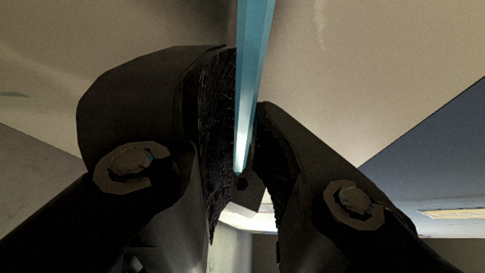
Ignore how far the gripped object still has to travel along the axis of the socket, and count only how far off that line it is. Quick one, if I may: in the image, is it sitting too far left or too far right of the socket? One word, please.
left

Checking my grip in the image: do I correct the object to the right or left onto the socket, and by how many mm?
Right, 3 mm

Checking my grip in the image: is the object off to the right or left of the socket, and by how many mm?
Left, 3 mm

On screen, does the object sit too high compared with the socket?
Yes

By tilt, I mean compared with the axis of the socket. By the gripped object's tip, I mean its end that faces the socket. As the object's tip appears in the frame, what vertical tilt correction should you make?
Tip tilted up
